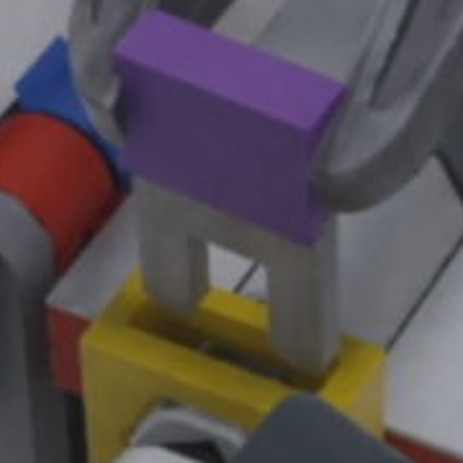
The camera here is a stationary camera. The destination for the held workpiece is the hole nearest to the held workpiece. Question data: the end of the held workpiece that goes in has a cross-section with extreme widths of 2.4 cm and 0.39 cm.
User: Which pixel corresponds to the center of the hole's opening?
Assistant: [232, 341]
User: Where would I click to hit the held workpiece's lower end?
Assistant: [240, 336]
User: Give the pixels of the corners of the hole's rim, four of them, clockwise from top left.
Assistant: [151, 289], [342, 359], [316, 395], [125, 324]
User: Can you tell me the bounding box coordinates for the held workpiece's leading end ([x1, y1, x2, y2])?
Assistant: [149, 291, 332, 382]
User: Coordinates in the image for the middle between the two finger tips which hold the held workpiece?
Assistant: [220, 151]
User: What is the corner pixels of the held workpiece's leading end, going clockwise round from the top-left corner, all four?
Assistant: [162, 291], [332, 366], [320, 382], [149, 307]
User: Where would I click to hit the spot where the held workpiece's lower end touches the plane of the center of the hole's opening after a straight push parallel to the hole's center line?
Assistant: [240, 357]
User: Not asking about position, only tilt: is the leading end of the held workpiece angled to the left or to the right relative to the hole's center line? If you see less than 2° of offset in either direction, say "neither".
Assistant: neither
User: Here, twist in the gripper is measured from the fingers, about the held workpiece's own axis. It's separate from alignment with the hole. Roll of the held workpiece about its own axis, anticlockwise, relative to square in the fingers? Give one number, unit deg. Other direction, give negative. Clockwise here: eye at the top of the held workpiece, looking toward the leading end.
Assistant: -6
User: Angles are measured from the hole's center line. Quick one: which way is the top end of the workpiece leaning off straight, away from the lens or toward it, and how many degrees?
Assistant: Toward the lens, 4°
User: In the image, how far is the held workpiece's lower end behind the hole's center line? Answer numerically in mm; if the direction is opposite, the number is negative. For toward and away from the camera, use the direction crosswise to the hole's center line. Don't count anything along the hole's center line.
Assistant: -2
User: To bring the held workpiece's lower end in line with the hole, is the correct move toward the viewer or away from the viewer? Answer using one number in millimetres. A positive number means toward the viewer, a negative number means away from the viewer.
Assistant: -2
